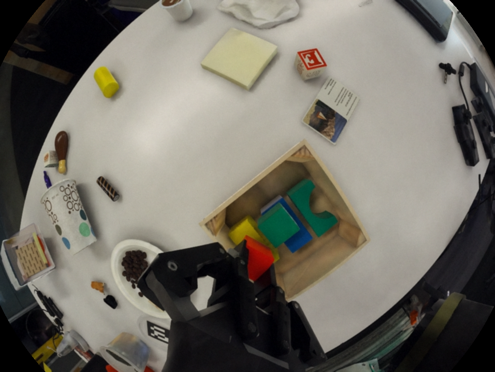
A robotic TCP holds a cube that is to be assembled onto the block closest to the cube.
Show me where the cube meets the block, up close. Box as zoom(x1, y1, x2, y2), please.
zoom(200, 200, 300, 300)
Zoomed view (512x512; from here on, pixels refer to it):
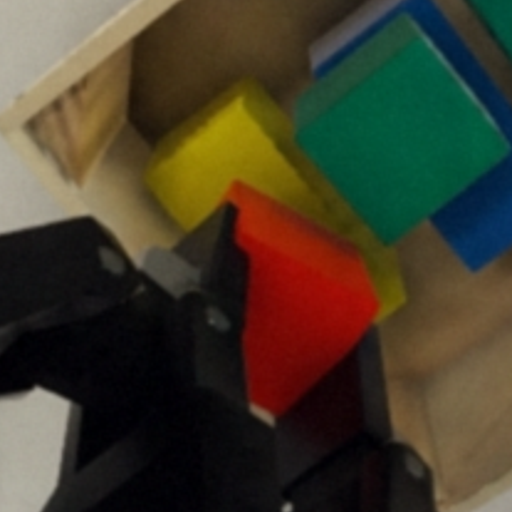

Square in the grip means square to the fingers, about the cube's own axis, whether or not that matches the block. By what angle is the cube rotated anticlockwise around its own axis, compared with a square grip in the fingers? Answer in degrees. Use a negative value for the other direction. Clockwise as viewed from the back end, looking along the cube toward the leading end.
12

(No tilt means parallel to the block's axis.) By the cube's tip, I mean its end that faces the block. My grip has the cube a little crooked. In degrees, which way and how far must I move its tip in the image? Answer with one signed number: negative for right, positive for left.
-6°

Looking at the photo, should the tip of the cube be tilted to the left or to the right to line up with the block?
To the right.

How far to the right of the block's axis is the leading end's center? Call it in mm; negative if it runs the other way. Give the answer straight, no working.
-3

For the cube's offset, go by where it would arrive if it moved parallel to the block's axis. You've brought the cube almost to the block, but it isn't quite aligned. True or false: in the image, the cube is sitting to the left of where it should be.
True

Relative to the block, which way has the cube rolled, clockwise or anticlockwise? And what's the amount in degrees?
anticlockwise, 20 degrees

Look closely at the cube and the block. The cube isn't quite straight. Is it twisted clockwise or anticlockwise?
anticlockwise

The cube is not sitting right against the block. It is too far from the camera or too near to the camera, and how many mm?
Too near to the camera, by 3 mm.

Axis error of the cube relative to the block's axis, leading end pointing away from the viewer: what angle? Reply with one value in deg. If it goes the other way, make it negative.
1

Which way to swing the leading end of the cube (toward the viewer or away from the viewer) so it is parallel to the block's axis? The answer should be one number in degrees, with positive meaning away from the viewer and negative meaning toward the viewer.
-1
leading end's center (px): (259, 265)
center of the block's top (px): (275, 244)
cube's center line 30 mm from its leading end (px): (270, 332)
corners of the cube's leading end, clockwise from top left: (234, 175), (357, 242), (283, 348), (162, 286)
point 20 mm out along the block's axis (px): (273, 282)
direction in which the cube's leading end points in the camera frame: [-0.05, -0.06, 1.00]
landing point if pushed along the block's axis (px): (263, 232)
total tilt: 6 degrees
